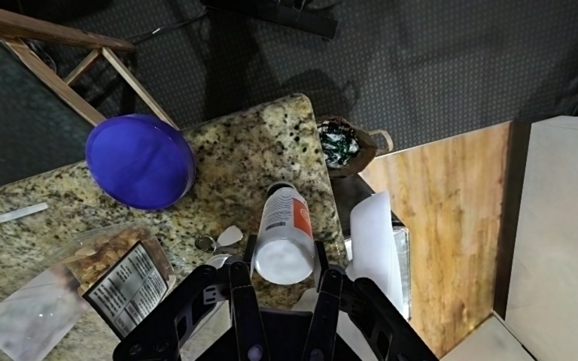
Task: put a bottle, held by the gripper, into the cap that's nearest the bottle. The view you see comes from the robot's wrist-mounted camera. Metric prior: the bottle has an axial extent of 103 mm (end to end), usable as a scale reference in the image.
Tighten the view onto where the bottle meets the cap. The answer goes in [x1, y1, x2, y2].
[200, 160, 330, 290]
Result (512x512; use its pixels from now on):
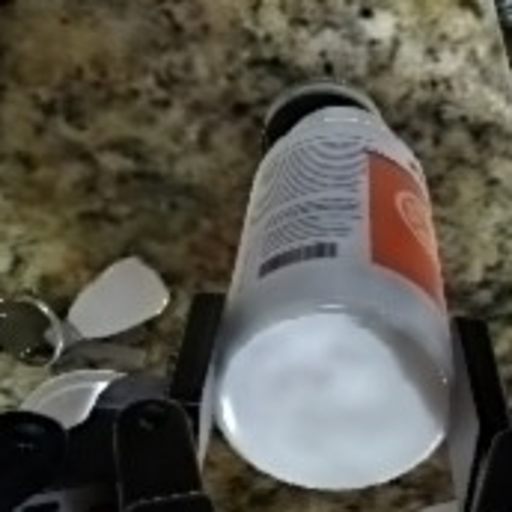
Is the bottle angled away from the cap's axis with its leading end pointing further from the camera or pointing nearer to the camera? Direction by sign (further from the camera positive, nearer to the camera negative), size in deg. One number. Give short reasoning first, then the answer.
Leading end at (341, 159)
50 mm back along its center line: (338, 251)
If it were straight, that would be at (340, 248)
The difference has a component of 3.2 px further from the camera
At about 3.27 px/mm, that's 3.2 / 3.27 = 1.0 mm
Its tail end leans asin(1.0 / 50) = 1° that way, so its leading end points nearer to the camera
Answer: -1
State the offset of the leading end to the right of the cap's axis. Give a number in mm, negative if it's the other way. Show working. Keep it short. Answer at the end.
Leading end at (341, 159), cap at (323, 149)
Gap along the axis ≈ 5.3 mm
Pushed straight in, it lands at (341, 151)
Its miss has a component of 18.0 px to the right
Scale that way ≈ 3.13 px/mm
Offset = 18.0 / 3.13 = 5.8 mm
Answer: 5.8
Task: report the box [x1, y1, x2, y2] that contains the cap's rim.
[264, 96, 381, 200]
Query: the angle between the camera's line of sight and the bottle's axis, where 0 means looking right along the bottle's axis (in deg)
29
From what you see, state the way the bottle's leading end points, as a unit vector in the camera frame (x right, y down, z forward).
[0.00, -0.39, 0.92]
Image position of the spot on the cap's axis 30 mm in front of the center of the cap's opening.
(321, 197)
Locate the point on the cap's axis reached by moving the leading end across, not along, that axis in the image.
(323, 157)
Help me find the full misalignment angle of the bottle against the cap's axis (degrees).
1
